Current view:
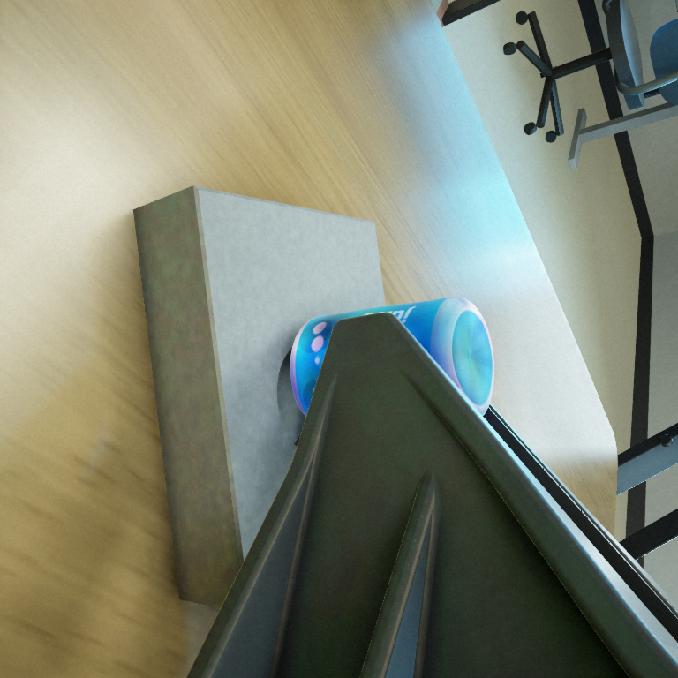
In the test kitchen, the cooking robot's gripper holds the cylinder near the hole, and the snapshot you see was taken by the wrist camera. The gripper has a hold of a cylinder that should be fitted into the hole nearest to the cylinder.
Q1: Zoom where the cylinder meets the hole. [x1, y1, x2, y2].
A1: [230, 210, 590, 570]
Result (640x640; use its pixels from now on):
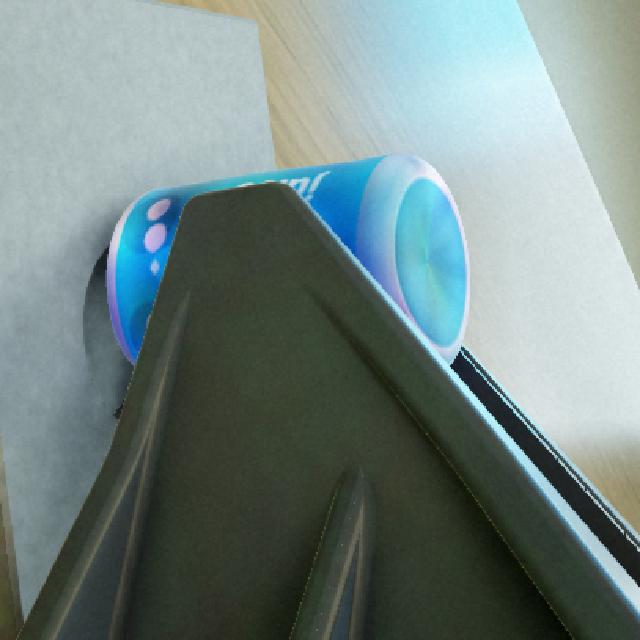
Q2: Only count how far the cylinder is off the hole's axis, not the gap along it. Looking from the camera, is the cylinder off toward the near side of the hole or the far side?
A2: Near side
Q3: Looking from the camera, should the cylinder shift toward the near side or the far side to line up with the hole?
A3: Far side
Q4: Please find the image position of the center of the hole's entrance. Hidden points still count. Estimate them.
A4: (148,330)
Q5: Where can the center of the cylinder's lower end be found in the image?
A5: (153,287)
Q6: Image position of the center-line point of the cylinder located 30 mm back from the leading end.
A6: (390,268)
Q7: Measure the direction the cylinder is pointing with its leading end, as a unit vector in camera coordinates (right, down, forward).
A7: [-0.80, 0.10, 0.59]
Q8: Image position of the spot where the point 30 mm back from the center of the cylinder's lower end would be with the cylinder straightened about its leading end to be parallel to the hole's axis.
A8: (390,261)
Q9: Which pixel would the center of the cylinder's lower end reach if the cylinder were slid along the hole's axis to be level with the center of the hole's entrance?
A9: (131,289)
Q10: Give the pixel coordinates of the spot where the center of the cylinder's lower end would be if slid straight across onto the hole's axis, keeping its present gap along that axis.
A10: (169,328)
